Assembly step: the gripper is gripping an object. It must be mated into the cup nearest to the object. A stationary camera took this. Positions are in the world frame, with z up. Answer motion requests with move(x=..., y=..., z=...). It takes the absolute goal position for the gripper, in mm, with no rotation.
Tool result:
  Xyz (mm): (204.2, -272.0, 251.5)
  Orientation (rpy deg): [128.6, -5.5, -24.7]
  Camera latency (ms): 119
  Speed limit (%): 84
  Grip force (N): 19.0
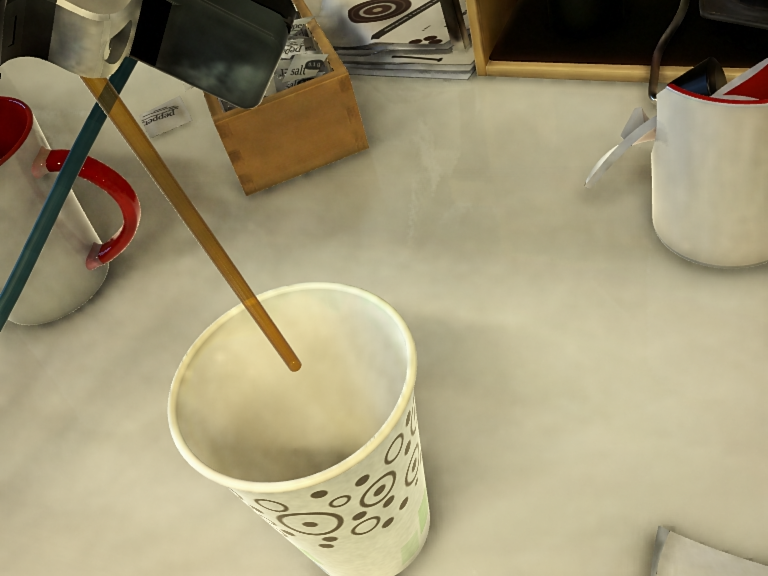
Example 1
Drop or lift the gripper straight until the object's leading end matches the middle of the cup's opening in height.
move(x=204.2, y=-272.0, z=245.8)
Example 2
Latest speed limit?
84%
